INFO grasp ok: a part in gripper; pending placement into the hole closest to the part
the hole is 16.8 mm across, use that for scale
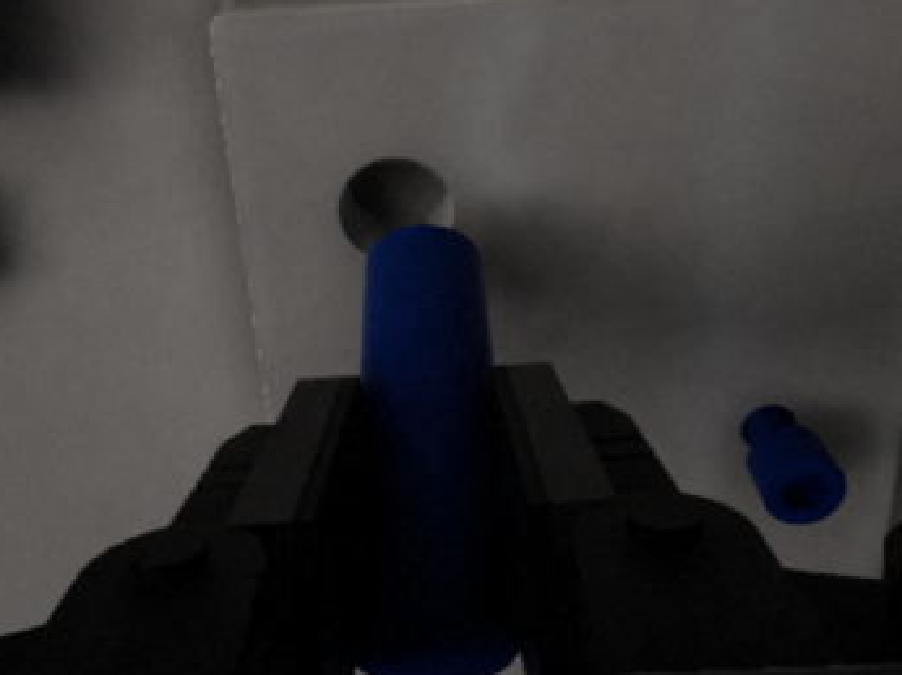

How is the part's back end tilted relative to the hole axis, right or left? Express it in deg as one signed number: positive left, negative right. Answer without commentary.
-2

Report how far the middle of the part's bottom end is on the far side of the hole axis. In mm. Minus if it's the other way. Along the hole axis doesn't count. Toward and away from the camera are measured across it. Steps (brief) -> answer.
Leading end at (424, 265), hole at (396, 211)
Gap along the axis ≈ 11.9 mm
Pushed straight in, it lands at (423, 226)
Its miss has a component of 14.4 px farther from the camera
Scale that way ≈ 6.09 px/mm
Offset = 14.4 / 6.09 = 2.4 mm
Answer: 2.4

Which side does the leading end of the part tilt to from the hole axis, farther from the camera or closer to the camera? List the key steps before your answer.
If it were straight, the part would be seen about 28° from end-on
It's seen about 46° from end-on
Its back end leans 46 - 28 = 18° farther from the camera, so its leading end points closer to the camera
Answer: Closer
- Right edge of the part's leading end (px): (482, 265)
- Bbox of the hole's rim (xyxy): [339, 158, 452, 261]
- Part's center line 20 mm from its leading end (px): (427, 388)
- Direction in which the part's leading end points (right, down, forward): [-0.04, -0.62, 0.78]
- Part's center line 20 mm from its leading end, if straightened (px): (424, 348)
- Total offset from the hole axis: 4.8 mm
